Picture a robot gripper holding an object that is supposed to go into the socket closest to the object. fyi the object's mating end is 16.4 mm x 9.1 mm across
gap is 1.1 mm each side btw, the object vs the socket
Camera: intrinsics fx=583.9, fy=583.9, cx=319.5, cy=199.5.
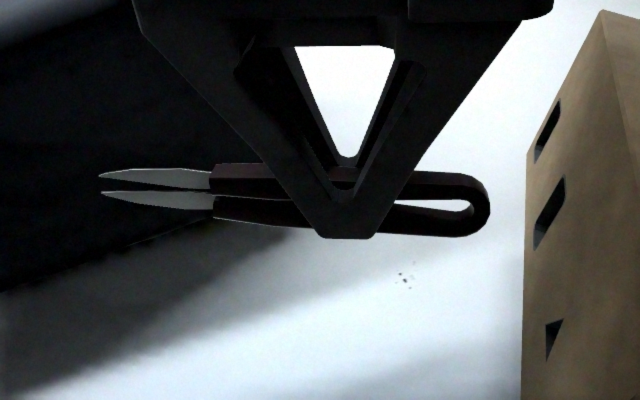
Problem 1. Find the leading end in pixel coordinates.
(489, 207)
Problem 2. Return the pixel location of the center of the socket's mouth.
(548, 213)
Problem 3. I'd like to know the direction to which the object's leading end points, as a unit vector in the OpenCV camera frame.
[0.99, 0.06, -0.10]
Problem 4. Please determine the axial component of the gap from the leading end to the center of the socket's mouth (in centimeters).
1.56 cm
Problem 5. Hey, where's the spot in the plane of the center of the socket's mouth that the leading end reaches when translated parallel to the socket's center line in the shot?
(547, 226)
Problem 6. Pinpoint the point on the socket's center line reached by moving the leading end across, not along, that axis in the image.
(491, 195)
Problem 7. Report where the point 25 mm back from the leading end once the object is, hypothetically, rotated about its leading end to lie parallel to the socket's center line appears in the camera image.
(397, 178)
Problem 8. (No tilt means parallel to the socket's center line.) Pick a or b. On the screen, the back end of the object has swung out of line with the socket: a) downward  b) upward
a
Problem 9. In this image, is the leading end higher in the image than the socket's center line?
no
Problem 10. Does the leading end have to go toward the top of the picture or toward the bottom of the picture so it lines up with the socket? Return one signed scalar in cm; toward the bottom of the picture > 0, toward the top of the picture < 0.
-0.33
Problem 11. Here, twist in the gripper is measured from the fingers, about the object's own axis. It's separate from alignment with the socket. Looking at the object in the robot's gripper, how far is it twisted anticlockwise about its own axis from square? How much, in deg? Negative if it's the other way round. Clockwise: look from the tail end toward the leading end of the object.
6.2
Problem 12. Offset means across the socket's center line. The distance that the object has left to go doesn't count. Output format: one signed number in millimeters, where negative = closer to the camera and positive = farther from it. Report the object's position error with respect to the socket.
-3.3
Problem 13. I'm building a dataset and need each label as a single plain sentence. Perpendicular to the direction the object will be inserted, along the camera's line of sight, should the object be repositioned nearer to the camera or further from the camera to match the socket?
It should be repositioned further from the camera.
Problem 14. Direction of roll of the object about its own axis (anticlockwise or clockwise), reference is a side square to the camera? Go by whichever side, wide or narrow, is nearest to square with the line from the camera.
clockwise
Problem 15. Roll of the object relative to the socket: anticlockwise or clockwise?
anticlockwise
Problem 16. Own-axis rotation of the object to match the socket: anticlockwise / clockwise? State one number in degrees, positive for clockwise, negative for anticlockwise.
7.3
